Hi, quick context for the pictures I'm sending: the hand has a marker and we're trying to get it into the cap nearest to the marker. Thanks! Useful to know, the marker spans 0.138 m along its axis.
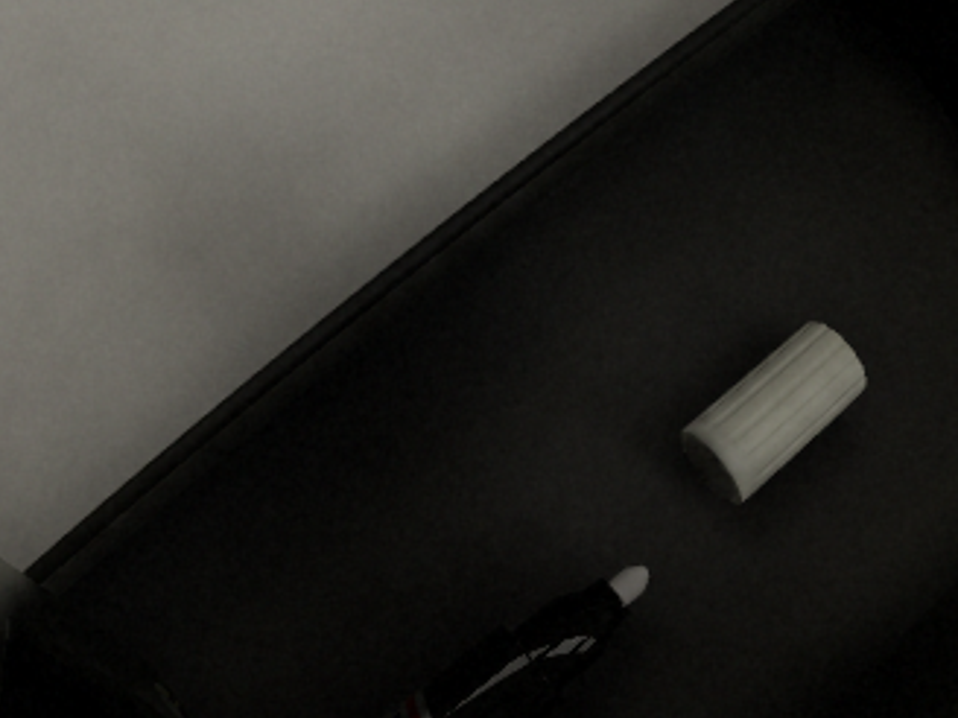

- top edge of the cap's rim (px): [683, 438]
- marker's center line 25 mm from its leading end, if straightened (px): [512, 680]

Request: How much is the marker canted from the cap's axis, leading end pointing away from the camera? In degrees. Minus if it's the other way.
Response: -1
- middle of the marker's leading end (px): [647, 568]

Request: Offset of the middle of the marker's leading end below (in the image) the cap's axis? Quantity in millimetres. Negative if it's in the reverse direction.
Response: 5
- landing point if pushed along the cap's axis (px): [733, 493]
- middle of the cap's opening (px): [709, 468]
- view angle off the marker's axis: 81°
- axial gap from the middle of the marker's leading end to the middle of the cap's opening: 17 mm
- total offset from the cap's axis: 5 mm
